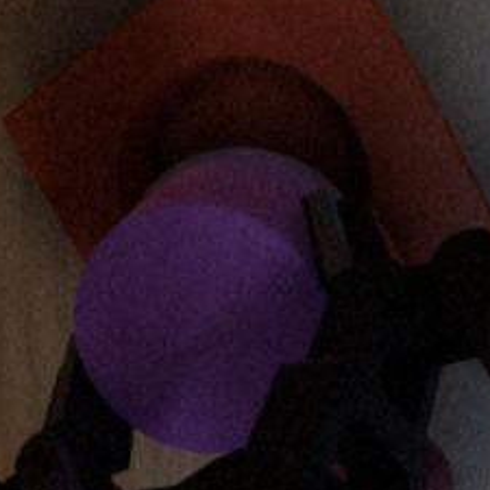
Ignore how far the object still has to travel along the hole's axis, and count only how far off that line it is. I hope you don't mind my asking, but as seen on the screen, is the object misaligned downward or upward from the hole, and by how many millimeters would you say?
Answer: Downward, 24.6 mm
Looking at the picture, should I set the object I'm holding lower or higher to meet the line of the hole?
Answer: higher
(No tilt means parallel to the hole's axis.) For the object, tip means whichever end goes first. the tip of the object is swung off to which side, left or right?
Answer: left
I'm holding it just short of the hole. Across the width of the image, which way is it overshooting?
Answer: To the right.
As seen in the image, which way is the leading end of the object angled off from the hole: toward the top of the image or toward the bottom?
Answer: bottom
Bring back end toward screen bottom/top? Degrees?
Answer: Toward screen bottom, 4°
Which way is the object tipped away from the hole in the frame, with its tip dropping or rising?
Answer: dropping
